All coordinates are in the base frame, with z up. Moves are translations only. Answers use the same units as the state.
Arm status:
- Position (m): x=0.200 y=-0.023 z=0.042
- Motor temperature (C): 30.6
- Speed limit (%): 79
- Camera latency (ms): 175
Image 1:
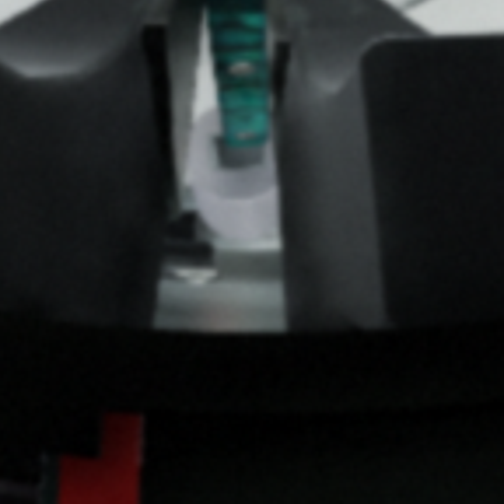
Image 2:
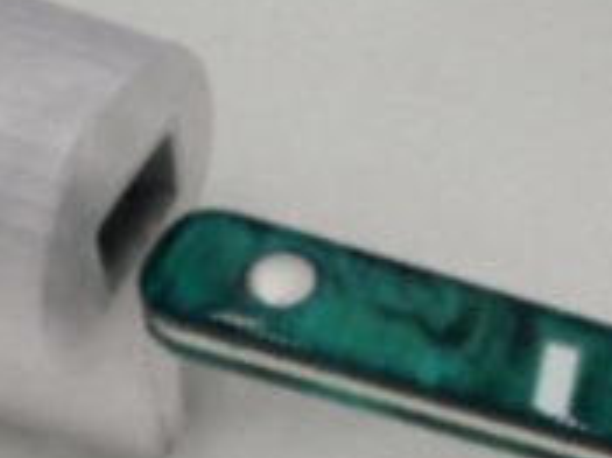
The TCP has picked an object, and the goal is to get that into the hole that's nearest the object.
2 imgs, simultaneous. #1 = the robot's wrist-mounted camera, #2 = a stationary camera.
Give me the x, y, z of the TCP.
x=0.200 y=-0.023 z=0.042
